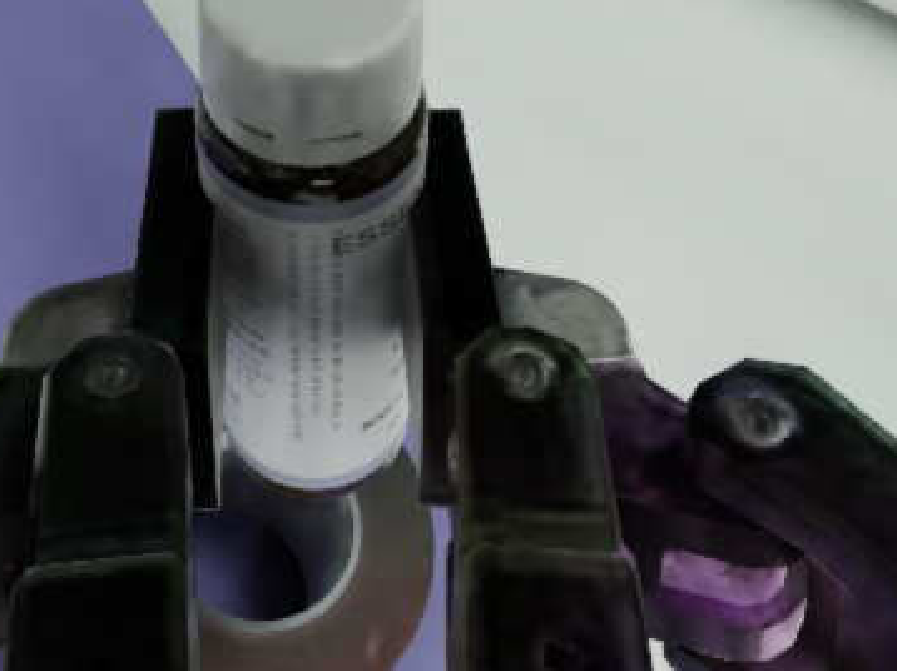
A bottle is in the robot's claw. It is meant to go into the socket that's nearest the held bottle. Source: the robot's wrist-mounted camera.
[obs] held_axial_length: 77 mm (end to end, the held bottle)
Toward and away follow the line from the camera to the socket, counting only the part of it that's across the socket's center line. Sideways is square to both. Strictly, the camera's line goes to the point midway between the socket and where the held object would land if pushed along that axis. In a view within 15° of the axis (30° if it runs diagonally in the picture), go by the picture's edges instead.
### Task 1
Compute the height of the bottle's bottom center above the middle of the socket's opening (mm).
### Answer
28 mm
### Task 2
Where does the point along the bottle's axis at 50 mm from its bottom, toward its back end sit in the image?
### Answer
[312, 166]
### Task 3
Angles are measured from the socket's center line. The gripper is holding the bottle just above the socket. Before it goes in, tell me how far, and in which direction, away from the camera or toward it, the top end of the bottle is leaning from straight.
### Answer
6 degrees, toward the camera
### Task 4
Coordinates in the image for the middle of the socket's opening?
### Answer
[259, 520]
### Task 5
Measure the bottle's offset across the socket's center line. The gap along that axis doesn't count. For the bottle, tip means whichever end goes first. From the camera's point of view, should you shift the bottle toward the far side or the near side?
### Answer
The near side
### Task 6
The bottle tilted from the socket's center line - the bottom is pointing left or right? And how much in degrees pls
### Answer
Right, 13 degrees
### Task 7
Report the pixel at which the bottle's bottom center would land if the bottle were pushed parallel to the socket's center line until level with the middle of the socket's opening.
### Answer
[265, 517]
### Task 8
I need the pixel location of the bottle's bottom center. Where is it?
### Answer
[315, 415]
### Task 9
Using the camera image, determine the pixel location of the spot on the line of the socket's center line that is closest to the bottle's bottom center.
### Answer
[309, 418]
